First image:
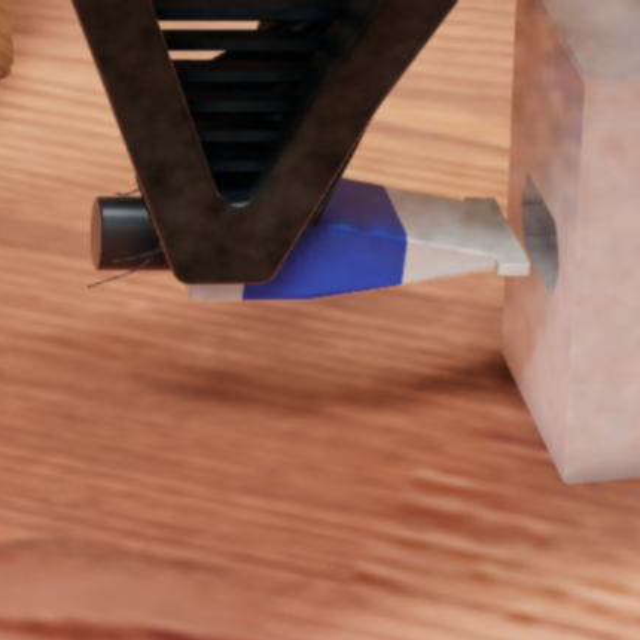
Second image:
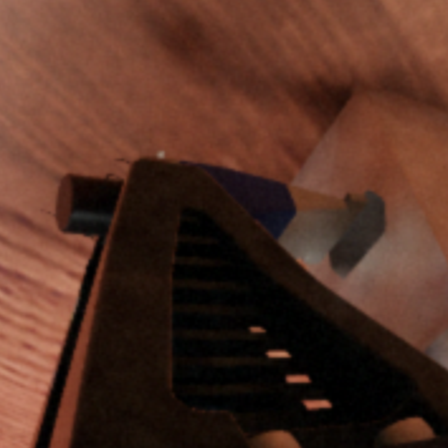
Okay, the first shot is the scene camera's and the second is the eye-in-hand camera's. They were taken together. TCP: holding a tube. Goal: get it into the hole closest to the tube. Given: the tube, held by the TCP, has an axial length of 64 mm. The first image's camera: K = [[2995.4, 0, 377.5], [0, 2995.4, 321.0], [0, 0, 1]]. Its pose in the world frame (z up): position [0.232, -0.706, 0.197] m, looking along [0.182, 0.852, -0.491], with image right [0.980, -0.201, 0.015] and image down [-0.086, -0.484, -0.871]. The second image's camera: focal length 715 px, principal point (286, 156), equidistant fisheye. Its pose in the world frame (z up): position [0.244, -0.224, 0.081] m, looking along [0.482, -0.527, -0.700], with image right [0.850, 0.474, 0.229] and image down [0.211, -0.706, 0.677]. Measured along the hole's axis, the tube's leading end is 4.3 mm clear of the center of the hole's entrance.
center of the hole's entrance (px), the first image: (539, 234)
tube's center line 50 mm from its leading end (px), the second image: (134, 210)
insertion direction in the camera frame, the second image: [0.85, 0.21, 0.48]

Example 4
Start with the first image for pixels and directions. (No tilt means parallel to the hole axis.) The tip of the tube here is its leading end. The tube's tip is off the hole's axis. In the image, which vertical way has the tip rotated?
Down

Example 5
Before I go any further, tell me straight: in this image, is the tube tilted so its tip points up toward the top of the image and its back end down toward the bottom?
No
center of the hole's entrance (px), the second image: (356, 234)
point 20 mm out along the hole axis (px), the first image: (411, 245)

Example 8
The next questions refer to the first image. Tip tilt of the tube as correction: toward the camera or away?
As correction, the tip should be tilted 3° toward the camera.
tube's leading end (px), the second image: (341, 230)
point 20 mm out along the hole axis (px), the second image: (281, 220)
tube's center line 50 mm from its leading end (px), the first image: (189, 234)
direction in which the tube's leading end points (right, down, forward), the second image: [0.83, 0.13, 0.55]
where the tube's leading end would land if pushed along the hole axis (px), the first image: (539, 233)
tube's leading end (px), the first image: (512, 235)
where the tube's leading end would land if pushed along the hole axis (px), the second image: (357, 233)

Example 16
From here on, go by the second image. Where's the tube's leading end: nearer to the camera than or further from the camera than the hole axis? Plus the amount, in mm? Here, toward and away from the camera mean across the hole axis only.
nearer, 0.3 mm

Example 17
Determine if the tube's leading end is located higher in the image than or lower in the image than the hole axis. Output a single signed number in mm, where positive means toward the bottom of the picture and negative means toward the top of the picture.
-0.3

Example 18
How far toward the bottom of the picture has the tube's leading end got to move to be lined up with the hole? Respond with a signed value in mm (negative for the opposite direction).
0.3
